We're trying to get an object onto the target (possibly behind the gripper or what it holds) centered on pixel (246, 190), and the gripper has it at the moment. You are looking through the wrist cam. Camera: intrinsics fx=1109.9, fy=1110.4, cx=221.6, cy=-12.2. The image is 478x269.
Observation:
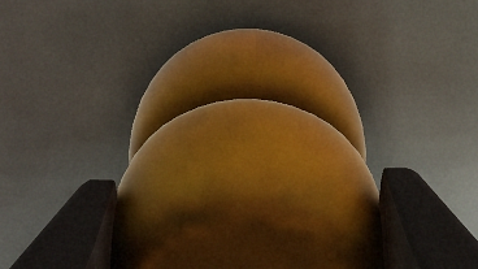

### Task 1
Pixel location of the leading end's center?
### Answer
(247, 188)
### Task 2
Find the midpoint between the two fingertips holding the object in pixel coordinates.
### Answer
(246, 222)
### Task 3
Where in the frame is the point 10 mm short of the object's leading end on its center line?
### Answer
(247, 252)
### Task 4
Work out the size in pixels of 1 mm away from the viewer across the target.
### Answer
7.6
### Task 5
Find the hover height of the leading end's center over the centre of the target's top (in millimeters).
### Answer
5 mm
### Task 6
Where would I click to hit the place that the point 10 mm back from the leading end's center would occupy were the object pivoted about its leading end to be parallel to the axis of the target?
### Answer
(246, 240)
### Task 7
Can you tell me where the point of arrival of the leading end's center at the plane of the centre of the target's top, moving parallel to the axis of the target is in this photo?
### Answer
(248, 165)
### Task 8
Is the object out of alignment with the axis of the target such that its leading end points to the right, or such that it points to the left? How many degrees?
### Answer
Left, 1°
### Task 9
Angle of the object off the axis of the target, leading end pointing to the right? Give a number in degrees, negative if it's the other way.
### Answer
-1
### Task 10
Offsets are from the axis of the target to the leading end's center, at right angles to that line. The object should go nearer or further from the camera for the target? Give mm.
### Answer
Further, 3 mm.
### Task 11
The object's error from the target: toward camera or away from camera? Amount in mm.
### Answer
Toward camera, 3 mm.
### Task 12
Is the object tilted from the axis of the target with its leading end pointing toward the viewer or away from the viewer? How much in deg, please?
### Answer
Toward, 8°
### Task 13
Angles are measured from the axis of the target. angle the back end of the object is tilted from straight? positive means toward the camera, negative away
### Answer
-8°
